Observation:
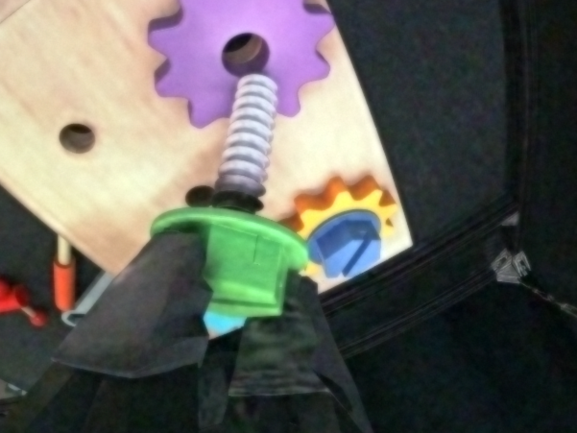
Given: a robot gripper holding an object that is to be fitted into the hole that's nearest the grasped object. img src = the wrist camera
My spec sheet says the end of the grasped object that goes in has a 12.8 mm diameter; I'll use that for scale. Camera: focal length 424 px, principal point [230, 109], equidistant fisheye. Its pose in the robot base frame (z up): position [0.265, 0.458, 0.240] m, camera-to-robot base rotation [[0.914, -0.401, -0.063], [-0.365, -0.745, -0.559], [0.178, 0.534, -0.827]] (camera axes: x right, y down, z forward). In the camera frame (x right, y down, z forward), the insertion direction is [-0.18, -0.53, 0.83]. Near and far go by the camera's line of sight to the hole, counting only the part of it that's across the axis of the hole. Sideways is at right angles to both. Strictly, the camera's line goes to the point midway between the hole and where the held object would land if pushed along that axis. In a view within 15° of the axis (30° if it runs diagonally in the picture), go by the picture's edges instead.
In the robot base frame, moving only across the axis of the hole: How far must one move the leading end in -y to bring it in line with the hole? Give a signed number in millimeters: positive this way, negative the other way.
-8.4
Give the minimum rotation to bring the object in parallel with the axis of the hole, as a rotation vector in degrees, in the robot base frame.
[-8, 25, 0]
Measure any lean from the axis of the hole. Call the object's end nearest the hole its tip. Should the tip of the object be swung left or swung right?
It should be swung left.
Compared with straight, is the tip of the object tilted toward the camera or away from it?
The tip is tilted 7° toward the camera.
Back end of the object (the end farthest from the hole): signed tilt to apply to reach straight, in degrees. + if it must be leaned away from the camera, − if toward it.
-7°
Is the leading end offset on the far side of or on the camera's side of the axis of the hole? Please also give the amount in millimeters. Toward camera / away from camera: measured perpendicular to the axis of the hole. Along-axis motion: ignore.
8.4 mm to the far side
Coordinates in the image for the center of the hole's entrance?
[246, 55]
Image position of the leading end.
[257, 86]
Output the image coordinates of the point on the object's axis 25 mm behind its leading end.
[243, 161]
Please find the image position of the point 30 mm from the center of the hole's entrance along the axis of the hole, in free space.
[275, 115]
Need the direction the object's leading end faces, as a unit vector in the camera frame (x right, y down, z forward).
[0.17, -0.74, 0.65]
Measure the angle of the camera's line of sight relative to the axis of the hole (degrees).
28
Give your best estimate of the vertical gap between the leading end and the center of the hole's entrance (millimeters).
3.7
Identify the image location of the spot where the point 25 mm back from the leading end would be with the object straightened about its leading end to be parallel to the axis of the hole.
[282, 140]
